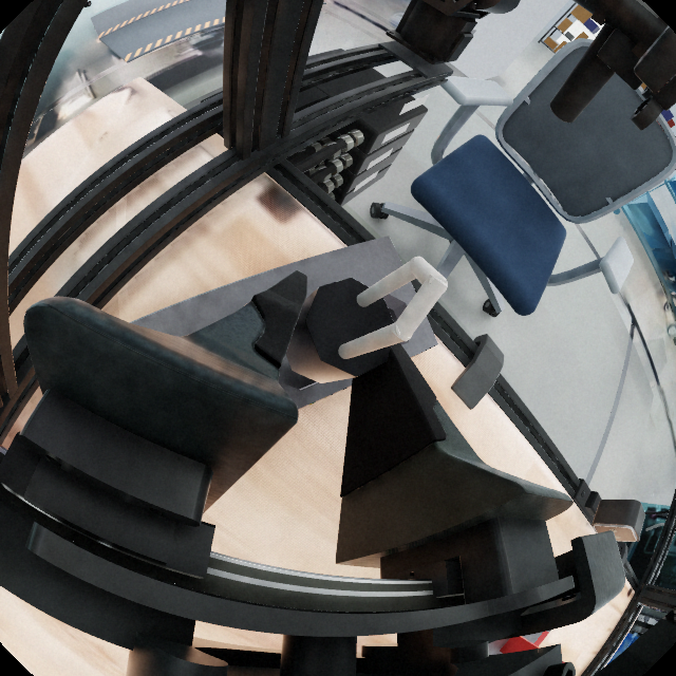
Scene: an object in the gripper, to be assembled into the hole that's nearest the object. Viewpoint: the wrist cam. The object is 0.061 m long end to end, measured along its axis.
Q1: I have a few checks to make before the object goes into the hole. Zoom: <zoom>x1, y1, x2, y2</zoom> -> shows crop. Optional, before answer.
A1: <zoom>220, 210, 530, 520</zoom>
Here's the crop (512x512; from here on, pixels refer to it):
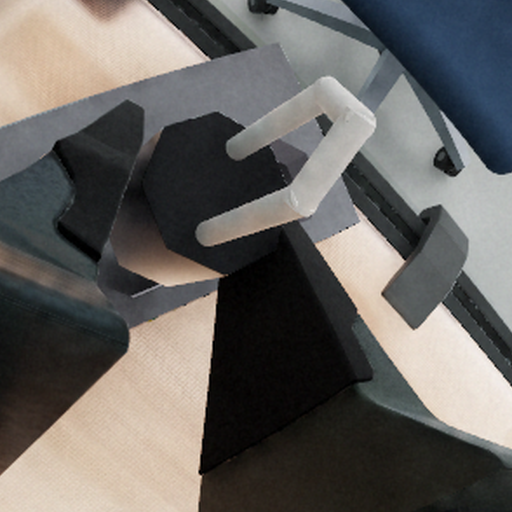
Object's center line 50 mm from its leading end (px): (310, 145)
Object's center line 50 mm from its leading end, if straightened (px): (254, 148)
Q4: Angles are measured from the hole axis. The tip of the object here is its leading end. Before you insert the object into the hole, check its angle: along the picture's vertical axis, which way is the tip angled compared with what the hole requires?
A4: Down
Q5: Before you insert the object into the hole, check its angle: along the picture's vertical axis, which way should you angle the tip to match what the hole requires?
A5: Up
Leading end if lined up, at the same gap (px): (156, 224)
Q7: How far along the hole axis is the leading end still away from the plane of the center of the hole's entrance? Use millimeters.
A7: Hard to tell when looking along the axis: about 30 to 45 mm. A side view would settle it.
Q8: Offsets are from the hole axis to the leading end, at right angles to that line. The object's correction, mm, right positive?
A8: -1.7 mm
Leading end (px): (164, 219)
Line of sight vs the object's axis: 24.0 deg
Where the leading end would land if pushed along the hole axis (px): (138, 239)
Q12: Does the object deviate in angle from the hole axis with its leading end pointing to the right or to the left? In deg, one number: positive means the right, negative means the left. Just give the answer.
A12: -9.1
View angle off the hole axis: 11.1 deg
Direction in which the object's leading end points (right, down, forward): [-0.42, 0.20, 0.89]
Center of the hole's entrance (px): (132, 243)
